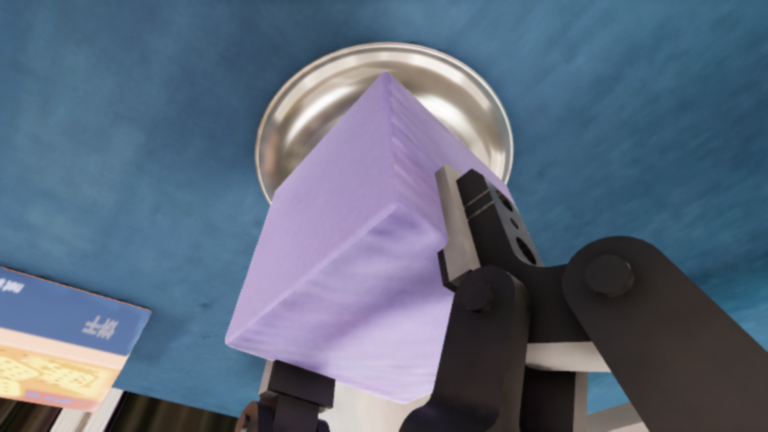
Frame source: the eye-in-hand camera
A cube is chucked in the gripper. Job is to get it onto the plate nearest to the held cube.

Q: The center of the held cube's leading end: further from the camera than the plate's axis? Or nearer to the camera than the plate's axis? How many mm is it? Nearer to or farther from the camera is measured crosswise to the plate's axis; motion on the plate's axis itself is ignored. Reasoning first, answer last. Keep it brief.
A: Leading end at [390, 187], plate at [386, 192]
Gap along the axis ≈ 24.8 mm
Pushed straight on, it lands at [388, 156]
Its miss has a component of 35.4 px nearer to the camera
Scale that way ≈ 1.62 px/mm
Offset = 35.4 / 1.62 = 21.9 mm
Answer: nearer, 21.9 mm
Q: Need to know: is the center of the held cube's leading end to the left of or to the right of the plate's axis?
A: right
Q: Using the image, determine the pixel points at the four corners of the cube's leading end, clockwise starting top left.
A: [385, 67], [506, 183], [394, 262], [274, 190]
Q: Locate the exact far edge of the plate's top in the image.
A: [392, 260]
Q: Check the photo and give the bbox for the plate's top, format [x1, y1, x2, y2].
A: [282, 91, 490, 260]
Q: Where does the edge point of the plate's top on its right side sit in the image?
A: [490, 183]
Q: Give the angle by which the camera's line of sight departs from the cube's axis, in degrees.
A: 37°
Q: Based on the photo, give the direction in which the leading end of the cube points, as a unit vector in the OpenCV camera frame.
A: [-0.03, -0.67, 0.74]
